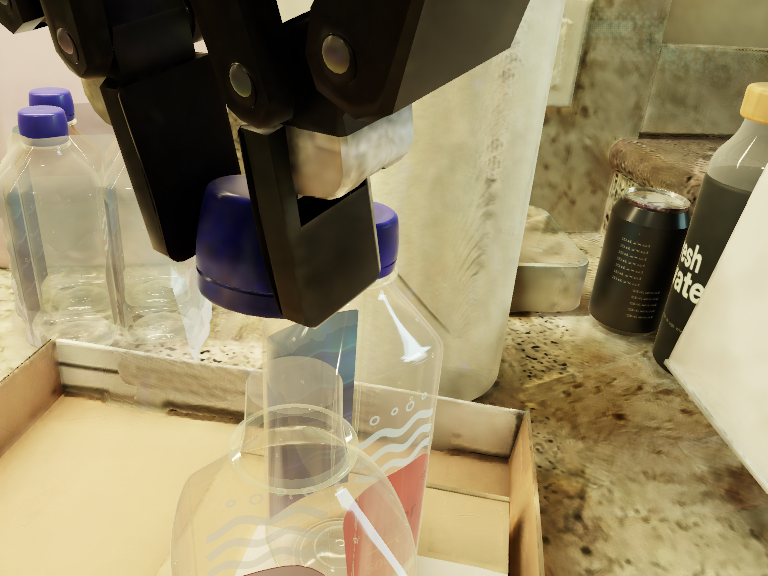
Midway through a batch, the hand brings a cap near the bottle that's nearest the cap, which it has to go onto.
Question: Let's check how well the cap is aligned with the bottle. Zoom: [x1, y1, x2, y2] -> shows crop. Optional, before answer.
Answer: [130, 200, 470, 540]
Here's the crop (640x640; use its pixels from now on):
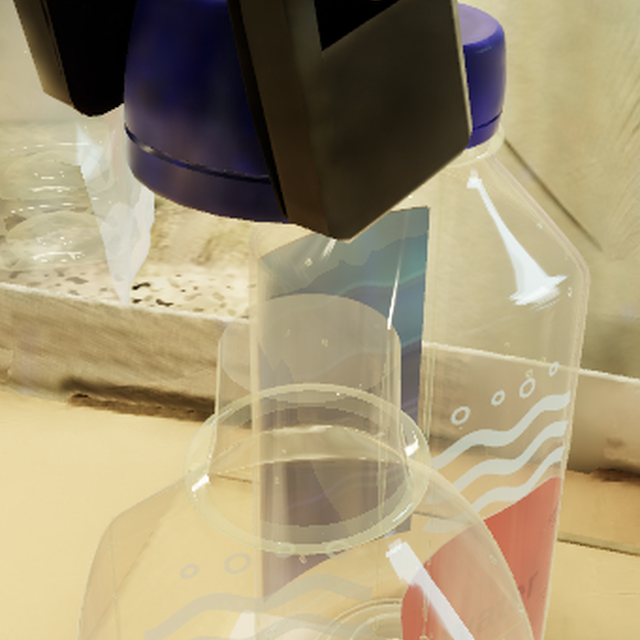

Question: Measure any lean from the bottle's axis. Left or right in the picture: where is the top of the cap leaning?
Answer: Right

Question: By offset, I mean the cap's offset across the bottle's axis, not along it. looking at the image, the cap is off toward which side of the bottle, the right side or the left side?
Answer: the left side

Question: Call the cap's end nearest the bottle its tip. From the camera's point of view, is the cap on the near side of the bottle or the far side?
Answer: The near side.

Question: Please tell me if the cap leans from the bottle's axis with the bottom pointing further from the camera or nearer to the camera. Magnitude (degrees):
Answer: Nearer, 8°

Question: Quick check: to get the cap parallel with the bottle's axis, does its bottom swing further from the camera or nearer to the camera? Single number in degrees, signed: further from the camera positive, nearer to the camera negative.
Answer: 8

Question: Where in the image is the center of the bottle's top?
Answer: (311, 344)

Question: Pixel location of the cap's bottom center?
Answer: (264, 172)

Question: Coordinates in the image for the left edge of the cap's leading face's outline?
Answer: (125, 159)

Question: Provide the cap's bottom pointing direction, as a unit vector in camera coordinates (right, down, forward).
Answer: [-0.15, 0.93, 0.32]

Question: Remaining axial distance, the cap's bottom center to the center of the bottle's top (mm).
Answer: 27.1 mm

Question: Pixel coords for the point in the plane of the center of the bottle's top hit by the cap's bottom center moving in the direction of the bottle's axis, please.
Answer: (266, 371)
